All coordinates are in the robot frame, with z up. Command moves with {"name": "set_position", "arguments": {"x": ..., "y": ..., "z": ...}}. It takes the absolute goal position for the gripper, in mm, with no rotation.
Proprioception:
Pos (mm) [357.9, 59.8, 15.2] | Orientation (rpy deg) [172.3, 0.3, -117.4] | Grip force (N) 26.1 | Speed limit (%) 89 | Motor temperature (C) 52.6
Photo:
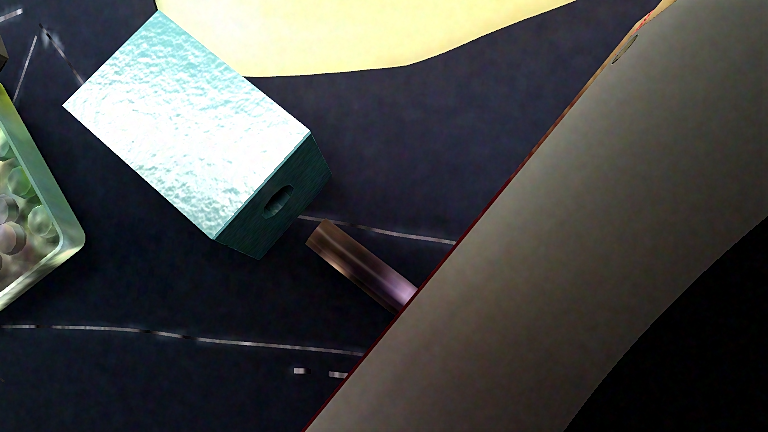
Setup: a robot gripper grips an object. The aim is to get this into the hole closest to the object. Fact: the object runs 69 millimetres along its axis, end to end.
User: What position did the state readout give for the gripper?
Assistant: [357.9, 59.8, 15.2]
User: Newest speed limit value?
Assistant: 89%
